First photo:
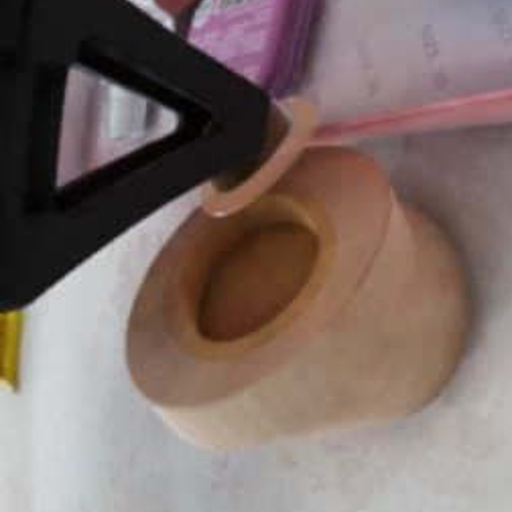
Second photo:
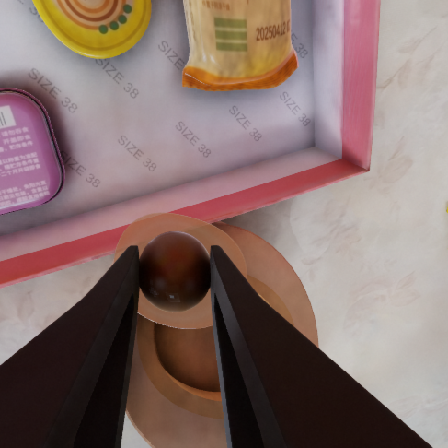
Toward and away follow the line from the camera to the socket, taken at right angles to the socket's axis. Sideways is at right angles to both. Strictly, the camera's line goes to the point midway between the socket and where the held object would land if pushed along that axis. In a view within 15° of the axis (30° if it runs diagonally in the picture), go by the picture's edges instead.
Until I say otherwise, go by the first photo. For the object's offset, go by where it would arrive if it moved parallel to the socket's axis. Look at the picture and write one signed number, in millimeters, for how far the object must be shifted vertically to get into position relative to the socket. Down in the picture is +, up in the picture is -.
+16.8 mm

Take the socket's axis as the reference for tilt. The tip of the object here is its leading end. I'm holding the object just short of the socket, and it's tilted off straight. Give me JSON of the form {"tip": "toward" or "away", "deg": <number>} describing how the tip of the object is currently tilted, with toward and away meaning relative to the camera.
{"tip": "toward", "deg": 10}

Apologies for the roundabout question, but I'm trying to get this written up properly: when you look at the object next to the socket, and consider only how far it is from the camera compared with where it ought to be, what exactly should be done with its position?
Move it closer to the camera

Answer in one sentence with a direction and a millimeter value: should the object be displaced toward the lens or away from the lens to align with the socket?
It should be displaced 24.0 mm toward the lens.

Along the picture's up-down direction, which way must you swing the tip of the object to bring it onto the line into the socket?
Downward

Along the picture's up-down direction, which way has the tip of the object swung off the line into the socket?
Upward
